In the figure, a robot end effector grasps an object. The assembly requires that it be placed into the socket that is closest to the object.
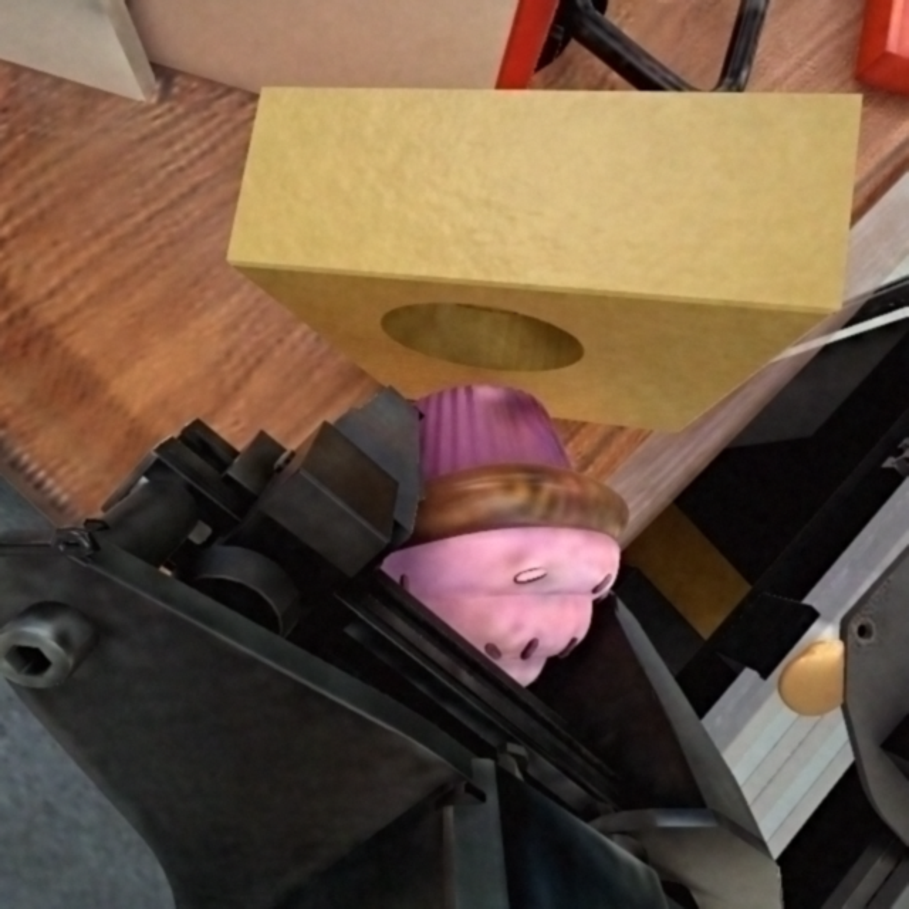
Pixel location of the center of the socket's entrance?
(481, 342)

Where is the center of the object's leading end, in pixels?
(470, 417)

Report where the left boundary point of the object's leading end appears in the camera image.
(394, 421)

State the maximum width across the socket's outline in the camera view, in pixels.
206 px

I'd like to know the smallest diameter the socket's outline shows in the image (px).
62 px

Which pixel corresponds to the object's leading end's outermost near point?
(470, 380)

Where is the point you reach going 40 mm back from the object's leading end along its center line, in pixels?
(490, 618)

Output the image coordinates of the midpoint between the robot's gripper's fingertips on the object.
(473, 529)

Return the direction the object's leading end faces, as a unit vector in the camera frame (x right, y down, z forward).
[-0.08, -0.93, 0.37]

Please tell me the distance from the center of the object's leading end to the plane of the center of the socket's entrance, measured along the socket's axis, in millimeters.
14.0 mm

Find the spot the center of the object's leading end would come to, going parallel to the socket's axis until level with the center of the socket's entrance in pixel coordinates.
(480, 352)

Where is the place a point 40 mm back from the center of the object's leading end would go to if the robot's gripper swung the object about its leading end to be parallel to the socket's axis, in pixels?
(439, 613)

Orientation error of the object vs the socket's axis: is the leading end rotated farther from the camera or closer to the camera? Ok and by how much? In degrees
Farther, 17°

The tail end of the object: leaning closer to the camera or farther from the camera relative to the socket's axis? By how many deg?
Closer, 17°

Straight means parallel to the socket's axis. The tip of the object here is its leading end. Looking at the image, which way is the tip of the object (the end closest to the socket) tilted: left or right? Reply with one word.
left

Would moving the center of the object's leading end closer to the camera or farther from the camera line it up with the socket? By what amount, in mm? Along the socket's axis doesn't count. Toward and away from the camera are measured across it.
Closer, 6.6 mm

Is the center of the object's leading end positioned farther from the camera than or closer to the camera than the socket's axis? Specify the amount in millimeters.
Farther, 6.6 mm

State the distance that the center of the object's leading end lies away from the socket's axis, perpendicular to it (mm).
6.6 mm
